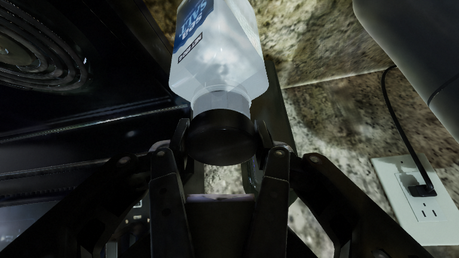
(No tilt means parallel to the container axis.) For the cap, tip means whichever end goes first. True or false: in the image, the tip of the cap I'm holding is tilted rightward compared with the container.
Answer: True
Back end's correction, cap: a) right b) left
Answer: a
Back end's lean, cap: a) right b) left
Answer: b
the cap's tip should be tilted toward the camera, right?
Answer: yes
